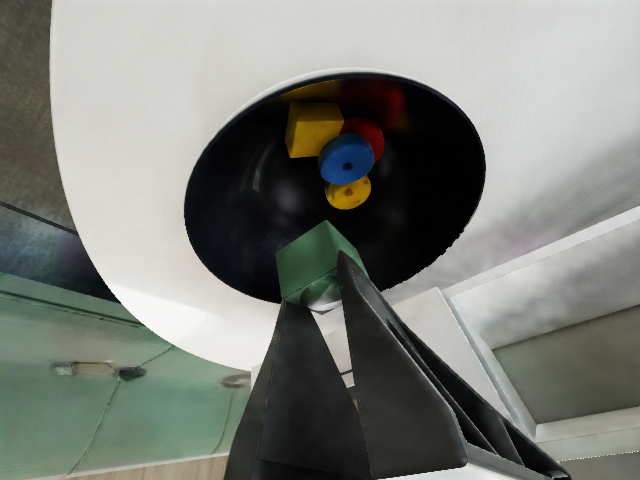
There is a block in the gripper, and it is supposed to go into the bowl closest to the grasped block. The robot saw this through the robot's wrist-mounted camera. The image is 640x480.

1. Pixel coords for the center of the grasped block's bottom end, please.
(317, 250)
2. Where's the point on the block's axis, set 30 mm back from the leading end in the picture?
(330, 293)
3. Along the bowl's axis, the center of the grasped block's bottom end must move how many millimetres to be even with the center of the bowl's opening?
3.8 mm
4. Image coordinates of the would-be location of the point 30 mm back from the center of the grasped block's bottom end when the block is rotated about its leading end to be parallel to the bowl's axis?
(325, 293)
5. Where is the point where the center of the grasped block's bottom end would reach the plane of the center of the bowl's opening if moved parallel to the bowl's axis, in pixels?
(316, 245)
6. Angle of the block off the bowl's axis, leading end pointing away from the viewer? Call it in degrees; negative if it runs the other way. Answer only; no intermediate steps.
-1.9
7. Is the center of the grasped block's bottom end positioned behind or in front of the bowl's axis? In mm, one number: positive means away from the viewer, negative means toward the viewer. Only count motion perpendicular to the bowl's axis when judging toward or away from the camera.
1.3
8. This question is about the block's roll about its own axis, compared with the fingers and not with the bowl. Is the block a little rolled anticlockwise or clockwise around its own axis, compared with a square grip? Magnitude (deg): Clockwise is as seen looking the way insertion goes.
clockwise, 10.1 degrees
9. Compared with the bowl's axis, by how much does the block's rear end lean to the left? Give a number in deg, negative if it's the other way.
-5.0
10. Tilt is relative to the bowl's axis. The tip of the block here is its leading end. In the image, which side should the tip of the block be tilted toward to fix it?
Right
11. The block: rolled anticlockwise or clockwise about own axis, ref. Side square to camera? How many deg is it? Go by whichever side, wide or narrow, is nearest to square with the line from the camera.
anticlockwise, 24.0 degrees
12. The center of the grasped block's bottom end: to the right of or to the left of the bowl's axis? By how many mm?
left, 15.0 mm
